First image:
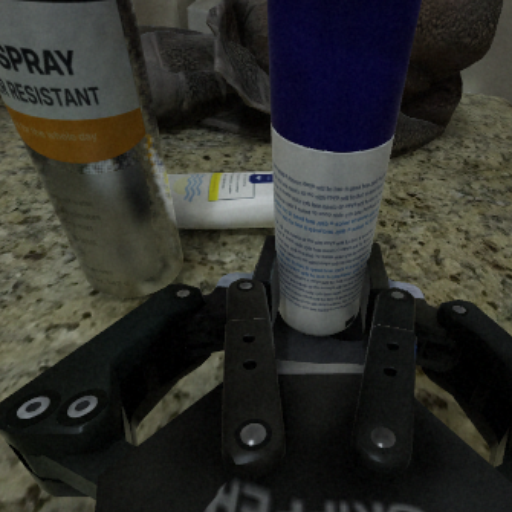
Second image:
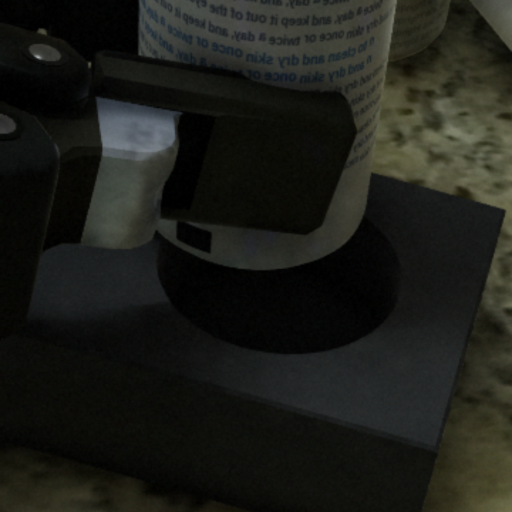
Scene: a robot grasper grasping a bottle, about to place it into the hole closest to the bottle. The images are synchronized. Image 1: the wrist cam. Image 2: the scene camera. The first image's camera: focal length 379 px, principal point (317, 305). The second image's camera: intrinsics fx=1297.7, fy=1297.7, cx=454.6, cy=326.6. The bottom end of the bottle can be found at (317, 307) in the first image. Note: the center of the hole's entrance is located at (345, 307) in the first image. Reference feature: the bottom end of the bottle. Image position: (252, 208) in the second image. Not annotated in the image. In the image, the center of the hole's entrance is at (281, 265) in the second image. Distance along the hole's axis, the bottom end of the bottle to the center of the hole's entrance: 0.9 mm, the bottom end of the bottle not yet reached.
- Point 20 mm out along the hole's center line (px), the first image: (353, 277)
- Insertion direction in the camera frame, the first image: [-0.11, 0.67, 0.73]
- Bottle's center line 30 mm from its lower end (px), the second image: (264, 52)
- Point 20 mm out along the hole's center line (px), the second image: (293, 169)
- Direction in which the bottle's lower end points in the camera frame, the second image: [-0.16, 0.74, 0.66]
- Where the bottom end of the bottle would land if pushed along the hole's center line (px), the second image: (252, 212)
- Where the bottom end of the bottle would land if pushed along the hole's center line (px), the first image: (317, 308)
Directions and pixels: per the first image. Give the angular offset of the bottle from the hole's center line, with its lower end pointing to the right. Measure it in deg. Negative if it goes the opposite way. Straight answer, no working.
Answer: +3
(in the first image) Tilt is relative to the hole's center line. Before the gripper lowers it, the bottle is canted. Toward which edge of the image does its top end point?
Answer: Left
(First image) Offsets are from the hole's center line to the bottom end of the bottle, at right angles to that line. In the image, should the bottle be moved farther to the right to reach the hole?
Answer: Yes
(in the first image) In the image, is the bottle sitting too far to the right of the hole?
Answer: No
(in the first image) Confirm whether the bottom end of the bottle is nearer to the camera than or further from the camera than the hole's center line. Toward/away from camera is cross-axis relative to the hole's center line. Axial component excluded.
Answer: Nearer
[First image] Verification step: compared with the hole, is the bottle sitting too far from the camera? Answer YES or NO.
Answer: NO
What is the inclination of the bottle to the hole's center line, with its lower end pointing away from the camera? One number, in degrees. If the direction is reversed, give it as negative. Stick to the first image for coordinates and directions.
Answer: +1
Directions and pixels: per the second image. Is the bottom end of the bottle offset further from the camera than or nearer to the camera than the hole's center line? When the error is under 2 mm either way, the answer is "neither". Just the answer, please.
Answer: Further
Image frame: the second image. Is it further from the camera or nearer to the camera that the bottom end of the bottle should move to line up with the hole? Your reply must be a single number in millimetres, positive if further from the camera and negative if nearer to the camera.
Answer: -12
